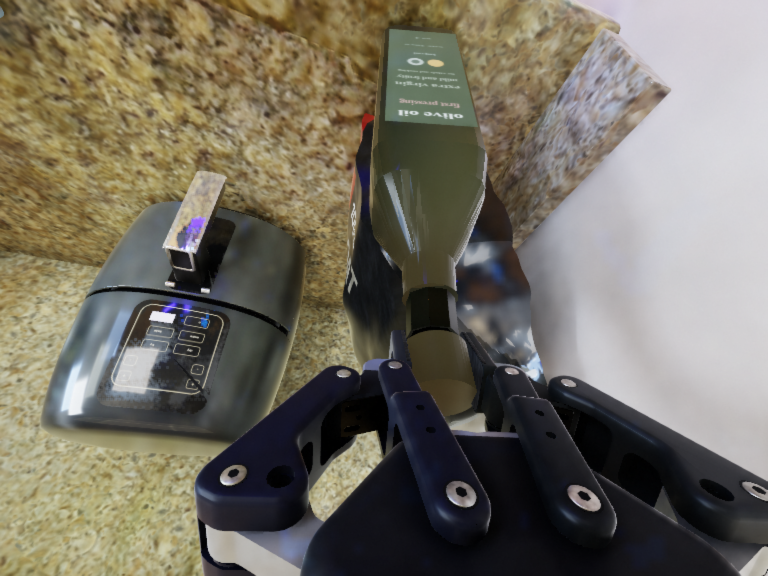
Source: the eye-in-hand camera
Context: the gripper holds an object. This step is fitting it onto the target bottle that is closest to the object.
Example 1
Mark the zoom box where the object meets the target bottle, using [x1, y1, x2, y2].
[360, 280, 520, 440]
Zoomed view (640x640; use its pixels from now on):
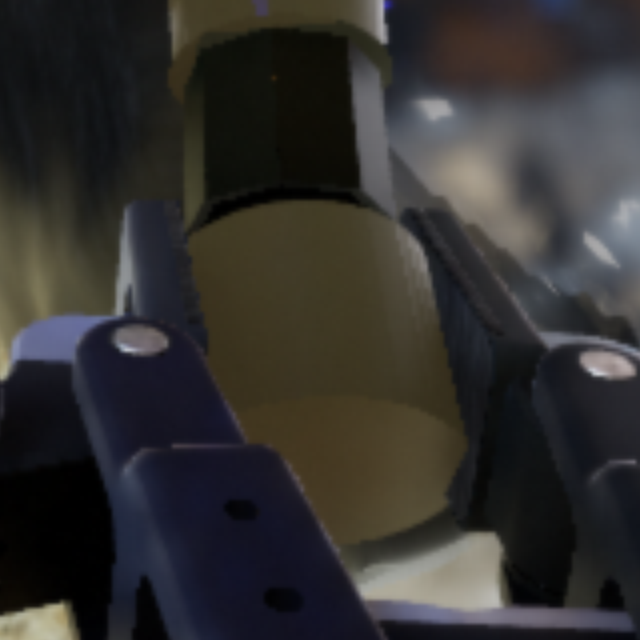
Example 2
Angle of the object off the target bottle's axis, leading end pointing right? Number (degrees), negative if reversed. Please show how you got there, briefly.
Leading end at x=293, y=281
20 mm back along its center line: x=312, y=431
If it were straight, that would be at x=303, y=448
The difference has a component of 10.4 px right
At about 9.1 px/mm, that's 10.4 / 9.1 = 1.1 mm
Its tail end leans asin(1.1 / 20) = 3° that way, so its leading end points left
So: -3
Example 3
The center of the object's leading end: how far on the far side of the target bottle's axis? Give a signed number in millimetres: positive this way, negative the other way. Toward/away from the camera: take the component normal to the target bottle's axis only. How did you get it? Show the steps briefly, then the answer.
Leading end at x=293, y=281, target bottle at x=289, y=228
Gap along the axis ≈ 9.0 mm
Pushed straight on, it lands at x=289, y=214
Its miss has a component of 14.0 px to the near side
Scale that way ≈ 3.49 px/mm
Offset = 14.0 / 3.49 = 4.0 mm
So: -4.0
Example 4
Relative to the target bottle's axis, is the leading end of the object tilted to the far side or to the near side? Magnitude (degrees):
far side, 13°
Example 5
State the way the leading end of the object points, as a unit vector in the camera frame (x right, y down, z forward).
[0.00, -0.68, 0.73]
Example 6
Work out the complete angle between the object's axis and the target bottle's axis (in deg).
13°
